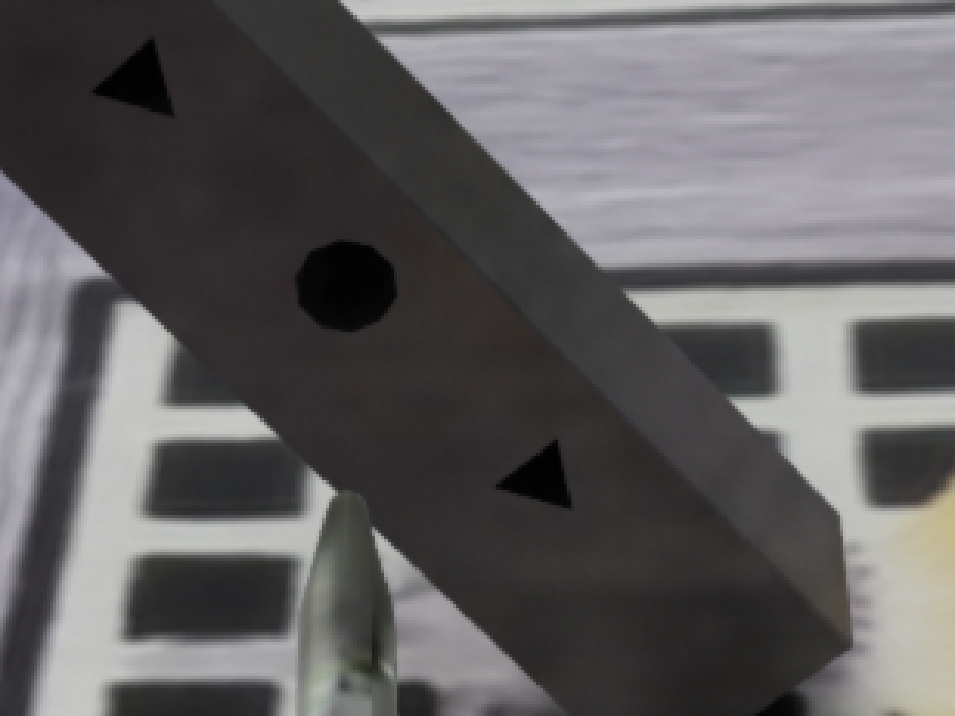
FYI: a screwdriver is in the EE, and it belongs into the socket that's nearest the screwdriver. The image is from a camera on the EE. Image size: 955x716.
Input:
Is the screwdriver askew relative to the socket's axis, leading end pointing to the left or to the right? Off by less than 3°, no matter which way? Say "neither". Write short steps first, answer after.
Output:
Leading end at (347,506)
10 mm back along its center line: (344,585)
If it were straight, that would be at (338,585)
The difference has a component of 5.7 px to the right
At about 15.48 px/mm, that's 5.7 / 15.48 = 0.4 mm
Its tail end leans asin(0.4 / 10) = 2° that way, so its leading end points to the left
Answer: neither

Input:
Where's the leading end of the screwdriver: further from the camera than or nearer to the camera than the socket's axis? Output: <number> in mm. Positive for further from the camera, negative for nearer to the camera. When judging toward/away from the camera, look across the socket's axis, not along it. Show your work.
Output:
Leading end at (347,506), socket at (345,286)
Gap along the axis ≈ 26.1 mm
Pushed straight in, it lands at (367,319)
Its miss has a component of 31.0 px further from the camera
Scale that way ≈ 12.42 px/mm
Offset = 31.0 / 12.42 = 2.5 mm
Answer: 2.5
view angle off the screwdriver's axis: 31°
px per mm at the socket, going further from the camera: 12.5
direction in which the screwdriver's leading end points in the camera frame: [0.08, -0.60, 0.79]
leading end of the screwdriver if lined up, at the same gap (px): (324,471)
